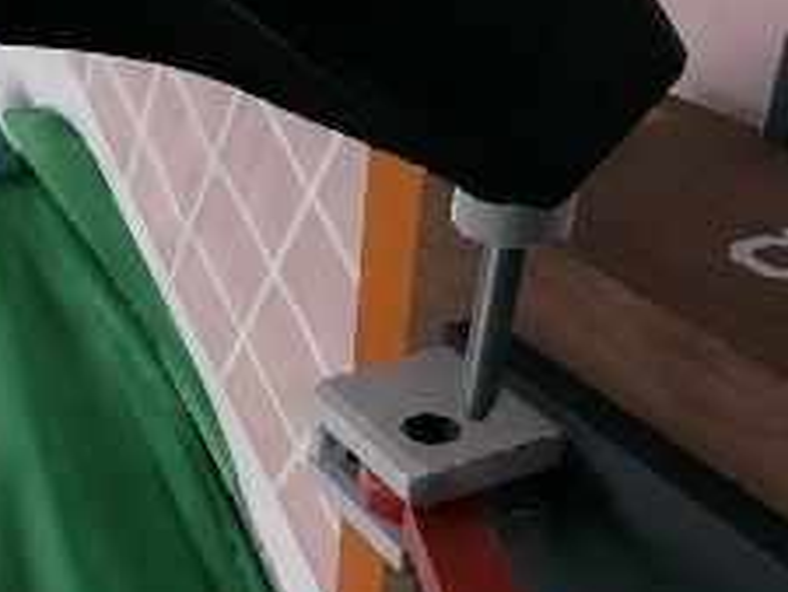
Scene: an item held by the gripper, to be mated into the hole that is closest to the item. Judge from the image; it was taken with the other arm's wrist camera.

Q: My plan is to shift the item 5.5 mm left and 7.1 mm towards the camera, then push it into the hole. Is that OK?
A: No. That move goes the wrong way. Swing the item's back end 5 degrees towards the camera, pivoting on its leading end. Shift the item 5.5 mm left and 7.1 mm away from the camera. Then slide it straight in.
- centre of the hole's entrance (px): (431, 429)
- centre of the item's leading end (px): (475, 418)
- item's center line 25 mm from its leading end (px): (507, 237)
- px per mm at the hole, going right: 7.3
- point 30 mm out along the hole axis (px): (455, 232)
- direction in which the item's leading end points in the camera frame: [-0.02, 0.86, 0.51]
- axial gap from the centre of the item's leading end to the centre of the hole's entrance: 7.2 mm
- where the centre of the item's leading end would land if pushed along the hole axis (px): (468, 462)
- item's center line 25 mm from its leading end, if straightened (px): (499, 243)
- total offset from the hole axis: 9.0 mm
